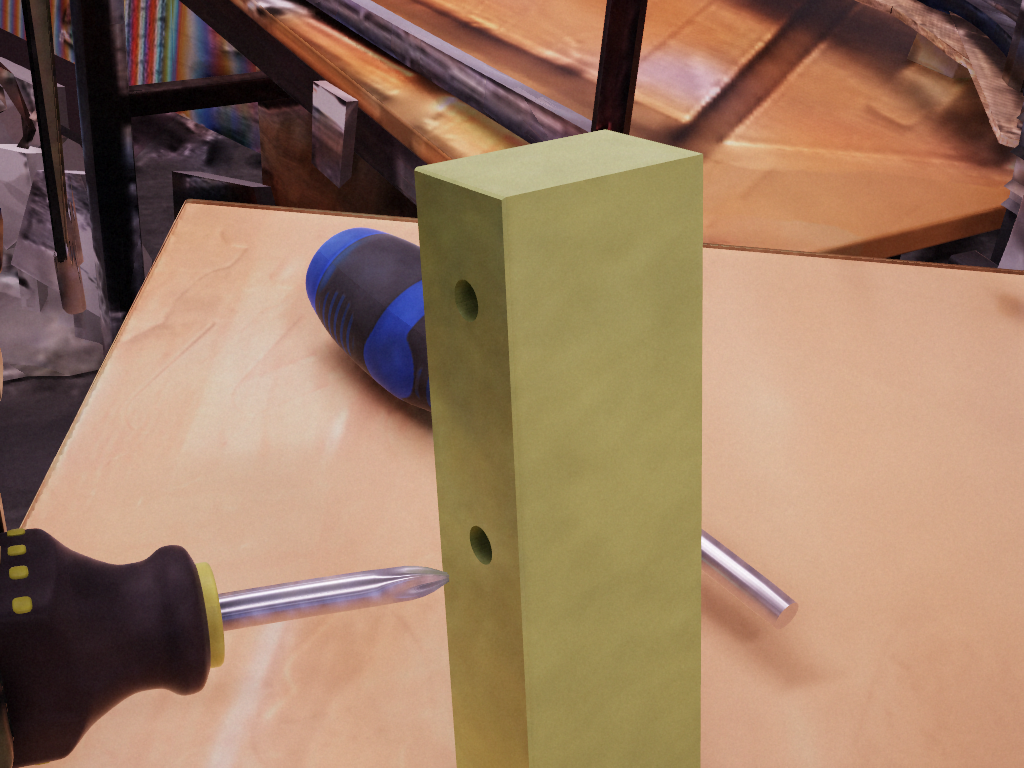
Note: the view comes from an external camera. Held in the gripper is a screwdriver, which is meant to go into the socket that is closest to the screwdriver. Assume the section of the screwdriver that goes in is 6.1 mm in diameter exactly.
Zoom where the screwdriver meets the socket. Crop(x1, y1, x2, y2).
crop(290, 470, 550, 730)
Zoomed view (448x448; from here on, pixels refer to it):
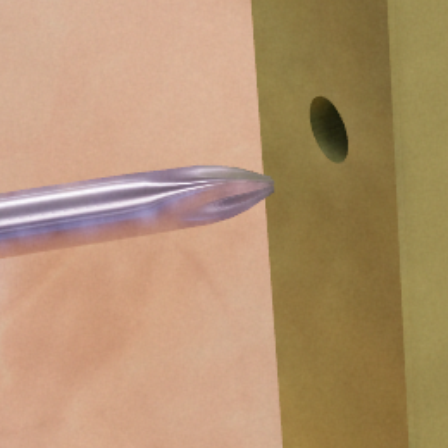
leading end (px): [272, 184]
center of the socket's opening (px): [328, 129]
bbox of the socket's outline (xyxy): [309, 96, 348, 163]
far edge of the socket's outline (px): [313, 135]
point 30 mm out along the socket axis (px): [55, 228]
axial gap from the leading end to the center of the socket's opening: 6.1 mm
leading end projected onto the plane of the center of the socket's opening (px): [325, 164]
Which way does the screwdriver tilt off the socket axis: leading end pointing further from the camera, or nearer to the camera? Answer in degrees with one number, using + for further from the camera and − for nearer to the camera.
-11
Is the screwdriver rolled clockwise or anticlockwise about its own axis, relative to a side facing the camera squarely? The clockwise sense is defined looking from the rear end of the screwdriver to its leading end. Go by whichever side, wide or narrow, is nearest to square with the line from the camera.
clockwise
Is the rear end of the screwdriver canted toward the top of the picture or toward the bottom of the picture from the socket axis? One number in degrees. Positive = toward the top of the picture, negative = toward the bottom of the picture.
11
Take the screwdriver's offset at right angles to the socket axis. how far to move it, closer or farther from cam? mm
closer, 3.2 mm
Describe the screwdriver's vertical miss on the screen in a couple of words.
Too far down
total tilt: 15 degrees
